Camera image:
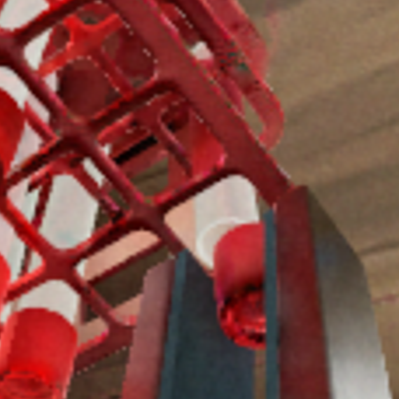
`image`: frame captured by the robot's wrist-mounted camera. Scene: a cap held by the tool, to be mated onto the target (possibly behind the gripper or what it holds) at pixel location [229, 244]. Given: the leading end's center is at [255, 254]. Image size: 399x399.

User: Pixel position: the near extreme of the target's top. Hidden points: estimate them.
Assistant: [225, 217]

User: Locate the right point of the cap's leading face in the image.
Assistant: [298, 249]

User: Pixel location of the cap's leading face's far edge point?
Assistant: [258, 286]

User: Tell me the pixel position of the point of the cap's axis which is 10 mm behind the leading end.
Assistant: [259, 293]

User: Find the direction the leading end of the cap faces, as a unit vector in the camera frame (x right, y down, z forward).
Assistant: [-0.03, -0.51, 0.86]

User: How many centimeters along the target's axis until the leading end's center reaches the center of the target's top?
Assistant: 0.23 cm

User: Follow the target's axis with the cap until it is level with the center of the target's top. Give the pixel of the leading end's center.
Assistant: [254, 246]

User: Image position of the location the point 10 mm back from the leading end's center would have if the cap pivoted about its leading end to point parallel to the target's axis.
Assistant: [260, 291]

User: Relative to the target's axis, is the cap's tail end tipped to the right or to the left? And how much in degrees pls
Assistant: 1° left

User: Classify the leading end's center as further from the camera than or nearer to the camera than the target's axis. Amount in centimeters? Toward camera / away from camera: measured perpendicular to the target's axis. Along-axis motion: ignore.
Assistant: 0.09 cm further

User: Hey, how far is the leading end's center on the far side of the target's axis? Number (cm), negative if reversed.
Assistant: 0.09
